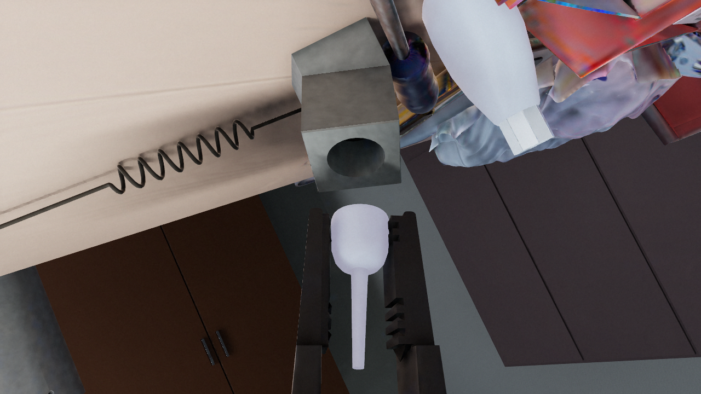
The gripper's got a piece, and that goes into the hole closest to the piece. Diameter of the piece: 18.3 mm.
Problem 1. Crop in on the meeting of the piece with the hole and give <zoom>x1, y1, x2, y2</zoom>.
<zoom>210, 34, 570, 394</zoom>
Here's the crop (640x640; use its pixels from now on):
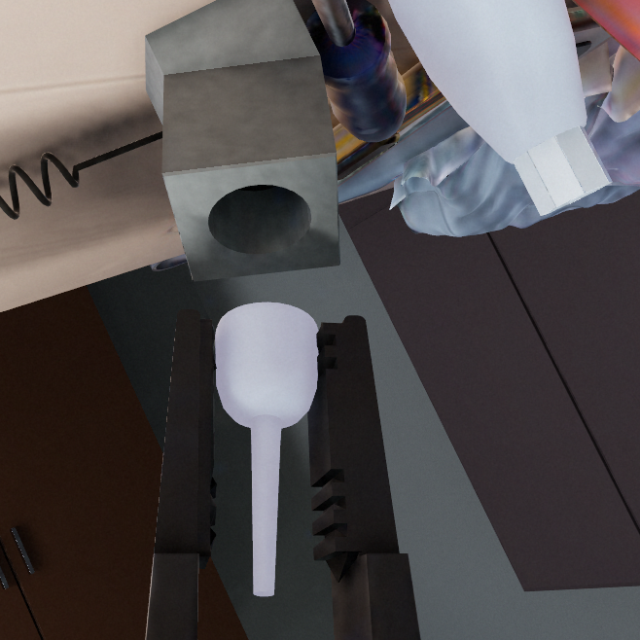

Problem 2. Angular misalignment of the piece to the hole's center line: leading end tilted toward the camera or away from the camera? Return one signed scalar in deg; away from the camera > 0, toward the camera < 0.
-2

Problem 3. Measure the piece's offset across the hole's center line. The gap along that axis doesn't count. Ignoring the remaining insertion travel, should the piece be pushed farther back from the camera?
No.

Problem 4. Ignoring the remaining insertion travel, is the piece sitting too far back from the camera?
Yes.

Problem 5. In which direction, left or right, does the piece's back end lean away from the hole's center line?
left

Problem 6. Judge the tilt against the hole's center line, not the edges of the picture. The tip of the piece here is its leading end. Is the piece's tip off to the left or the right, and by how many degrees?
The right, 4°
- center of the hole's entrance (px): [259, 221]
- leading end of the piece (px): [267, 329]
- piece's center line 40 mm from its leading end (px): [264, 558]
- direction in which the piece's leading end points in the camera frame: [0.02, -0.82, 0.57]
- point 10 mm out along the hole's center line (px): [263, 263]
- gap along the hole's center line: 18.4 mm
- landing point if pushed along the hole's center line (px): [261, 249]
